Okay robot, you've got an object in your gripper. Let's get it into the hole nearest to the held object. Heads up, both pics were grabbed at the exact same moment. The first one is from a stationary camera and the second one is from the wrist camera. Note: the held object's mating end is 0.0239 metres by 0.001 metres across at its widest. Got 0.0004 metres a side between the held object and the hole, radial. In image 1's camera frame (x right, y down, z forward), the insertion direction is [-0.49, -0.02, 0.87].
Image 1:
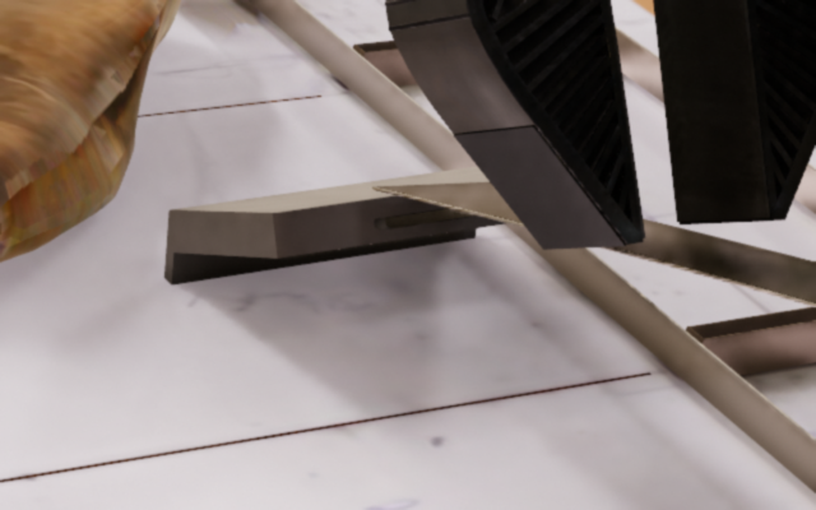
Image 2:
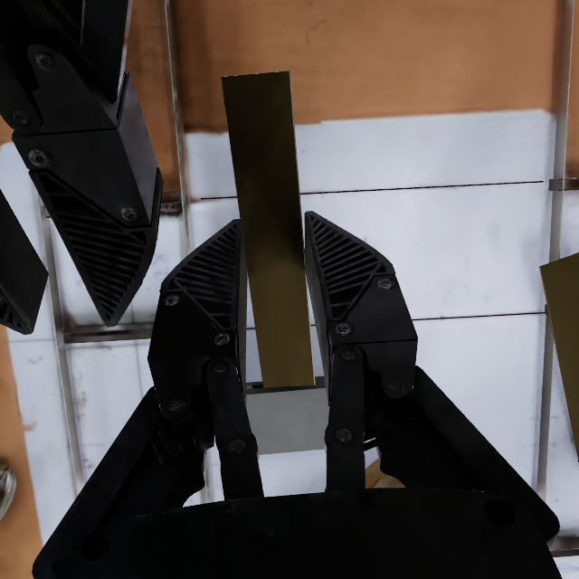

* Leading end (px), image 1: [430, 186]
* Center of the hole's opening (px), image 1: [445, 214]
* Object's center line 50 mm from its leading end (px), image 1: [589, 227]
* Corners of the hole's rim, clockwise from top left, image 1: [385, 218], [503, 200], [504, 211], [386, 228]
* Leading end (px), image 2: [289, 385]
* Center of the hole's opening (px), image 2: [278, 384]
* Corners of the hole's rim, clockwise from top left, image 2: [251, 385], [304, 381], [304, 383], [251, 388]
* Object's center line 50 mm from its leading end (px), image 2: [278, 289]
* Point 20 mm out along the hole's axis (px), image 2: [275, 352]
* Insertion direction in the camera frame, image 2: [0.05, 0.82, 0.57]
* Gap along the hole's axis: 4.4 mm
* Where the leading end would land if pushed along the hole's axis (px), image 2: [289, 392]
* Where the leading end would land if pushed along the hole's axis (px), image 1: [417, 186]

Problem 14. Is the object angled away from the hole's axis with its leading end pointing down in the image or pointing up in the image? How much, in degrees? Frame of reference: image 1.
Up, 7 degrees

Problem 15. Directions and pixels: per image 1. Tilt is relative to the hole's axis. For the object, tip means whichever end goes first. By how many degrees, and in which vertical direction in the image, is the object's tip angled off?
7° up

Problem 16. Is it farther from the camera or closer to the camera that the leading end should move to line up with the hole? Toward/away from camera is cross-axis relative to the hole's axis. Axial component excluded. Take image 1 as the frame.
Farther

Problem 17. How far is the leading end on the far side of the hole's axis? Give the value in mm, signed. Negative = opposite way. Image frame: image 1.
-5.8

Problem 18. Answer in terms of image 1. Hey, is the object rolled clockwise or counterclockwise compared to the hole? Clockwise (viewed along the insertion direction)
Clockwise

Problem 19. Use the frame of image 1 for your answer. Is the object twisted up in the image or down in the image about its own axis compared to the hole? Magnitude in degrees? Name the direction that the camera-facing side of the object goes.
Up, 5 degrees

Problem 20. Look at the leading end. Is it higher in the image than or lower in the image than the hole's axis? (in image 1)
Higher

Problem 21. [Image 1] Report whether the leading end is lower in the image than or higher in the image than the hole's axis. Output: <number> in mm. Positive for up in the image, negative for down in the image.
5.0

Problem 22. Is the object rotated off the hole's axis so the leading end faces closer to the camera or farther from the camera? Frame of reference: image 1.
Closer

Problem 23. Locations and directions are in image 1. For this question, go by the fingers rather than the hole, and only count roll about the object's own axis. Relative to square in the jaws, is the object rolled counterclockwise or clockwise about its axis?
Clockwise
